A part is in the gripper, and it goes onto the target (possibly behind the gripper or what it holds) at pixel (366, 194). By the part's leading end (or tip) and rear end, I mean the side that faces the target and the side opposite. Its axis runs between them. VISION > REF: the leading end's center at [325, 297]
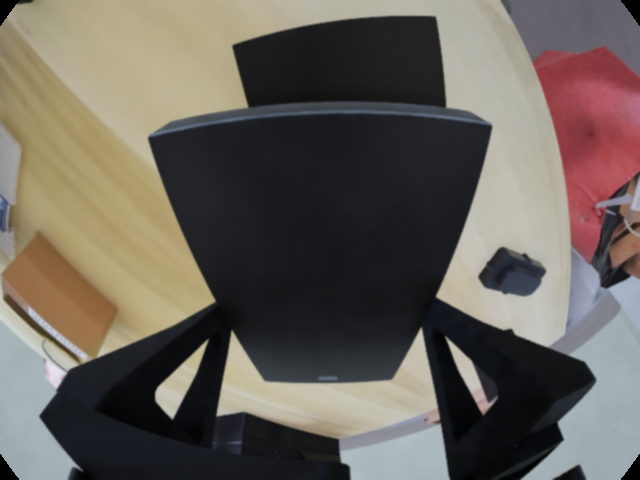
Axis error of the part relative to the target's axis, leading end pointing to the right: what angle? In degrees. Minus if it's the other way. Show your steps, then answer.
Leading end at [325, 297]
10 mm back along its center line: [325, 315]
If it were straight, that would be at [326, 314]
The difference has a component of 1.6 px to the left
At about 2.35 px/mm, that's 1.6 / 2.35 = 0.7 mm
Its rear end leans asin(0.7 / 10) = 4° that way, so its leading end points to the right
Answer: 4

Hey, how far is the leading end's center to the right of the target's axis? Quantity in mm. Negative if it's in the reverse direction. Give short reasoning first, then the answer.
Leading end at [325, 297], target at [366, 194]
Gap along the axis ≈ 35.0 mm
Pushed straight on, it lands at [322, 250]
Its miss has a component of 54.8 px to the left
Scale that way ≈ 1.93 px/mm
Offset = 54.8 / 1.93 = 28.4 mm
Answer: -28.4

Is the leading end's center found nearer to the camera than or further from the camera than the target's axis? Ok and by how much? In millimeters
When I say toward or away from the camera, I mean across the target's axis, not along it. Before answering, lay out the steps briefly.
Leading end at [325, 297], target at [366, 194]
Gap along the axis ≈ 35.0 mm
Pushed straight on, it lands at [322, 250]
Its miss has a component of 45.7 px further from the camera
Scale that way ≈ 1.64 px/mm
Offset = 45.7 / 1.64 = 27.9 mm
Answer: 27.9 mm further

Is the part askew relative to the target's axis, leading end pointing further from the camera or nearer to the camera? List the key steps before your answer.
Leading end at [325, 297]
10 mm back along its center line: [325, 315]
If it were straight, that would be at [326, 314]
The difference has a component of 1.4 px further from the camera
At about 1.49 px/mm, that's 1.4 / 1.49 = 0.9 mm
Its rear end leans asin(0.9 / 10) = 5° that way, so its leading end points nearer to the camera
Answer: Nearer

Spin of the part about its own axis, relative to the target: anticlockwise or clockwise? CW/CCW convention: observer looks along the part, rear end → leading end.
Clockwise
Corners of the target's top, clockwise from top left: [230, 44], [437, 15], [437, 290], [312, 314]
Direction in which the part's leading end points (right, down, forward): [0.01, -0.66, 0.76]
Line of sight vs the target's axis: 28°
